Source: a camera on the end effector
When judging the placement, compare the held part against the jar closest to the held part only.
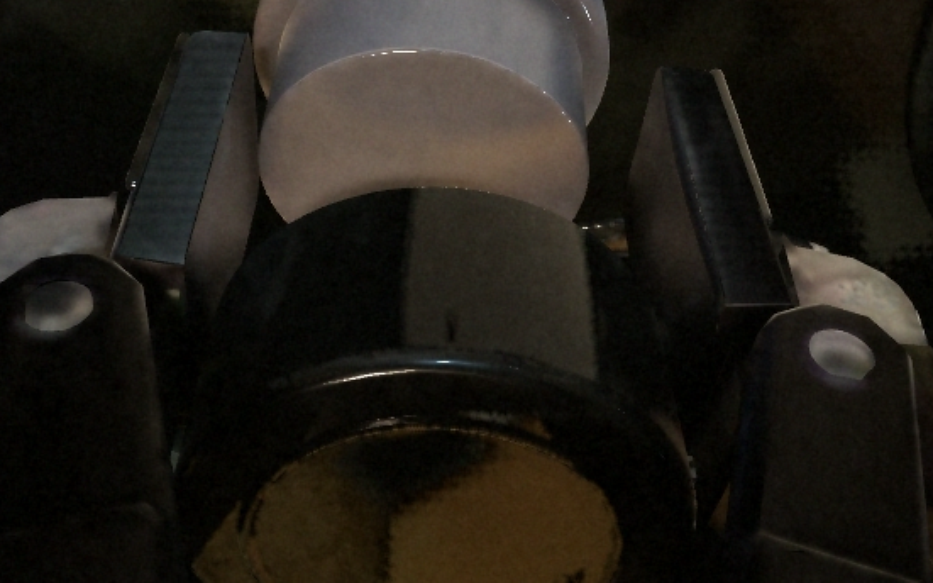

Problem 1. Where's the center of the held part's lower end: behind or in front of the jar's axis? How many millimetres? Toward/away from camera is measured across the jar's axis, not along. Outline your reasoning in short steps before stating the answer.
Leading end at (436, 367), jar at (422, 180)
Gap along the axis ≈ 25.2 mm
Pushed straight on, it lands at (444, 181)
Its miss has a component of 0.9 px toward the viewer
Scale that way ≈ 5.93 px/mm
Offset = 0.9 / 5.93 = 0.2 mm
So: in front, 0.2 mm

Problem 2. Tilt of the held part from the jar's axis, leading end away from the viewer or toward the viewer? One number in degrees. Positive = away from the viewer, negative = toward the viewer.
12

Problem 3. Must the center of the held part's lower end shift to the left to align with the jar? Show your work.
Leading end at (436, 367), jar at (422, 180)
Gap along the axis ≈ 25.2 mm
Pushed straight on, it lands at (444, 181)
Its miss has a component of 22.3 px to the right
Scale that way ≈ 8.68 px/mm
Offset = 22.3 / 8.68 = 2.6 mm
So: yes

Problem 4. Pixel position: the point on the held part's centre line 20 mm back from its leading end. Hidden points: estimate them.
(432, 539)

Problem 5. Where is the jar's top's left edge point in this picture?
(255, 171)

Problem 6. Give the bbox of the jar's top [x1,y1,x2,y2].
[257, 51, 588, 281]

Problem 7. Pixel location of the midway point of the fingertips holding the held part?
(445, 115)

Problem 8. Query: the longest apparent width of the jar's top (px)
331 px

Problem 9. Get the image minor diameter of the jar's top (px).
228 px

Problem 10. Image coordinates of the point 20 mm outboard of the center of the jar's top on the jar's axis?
(413, 323)

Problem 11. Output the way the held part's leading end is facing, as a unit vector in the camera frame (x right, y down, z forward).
[0.01, -0.62, 0.78]

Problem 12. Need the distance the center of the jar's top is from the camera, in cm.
11.5 cm

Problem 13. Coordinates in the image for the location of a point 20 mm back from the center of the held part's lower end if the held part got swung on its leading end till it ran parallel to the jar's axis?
(427, 564)

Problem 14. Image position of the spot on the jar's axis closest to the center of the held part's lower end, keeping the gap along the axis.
(410, 366)
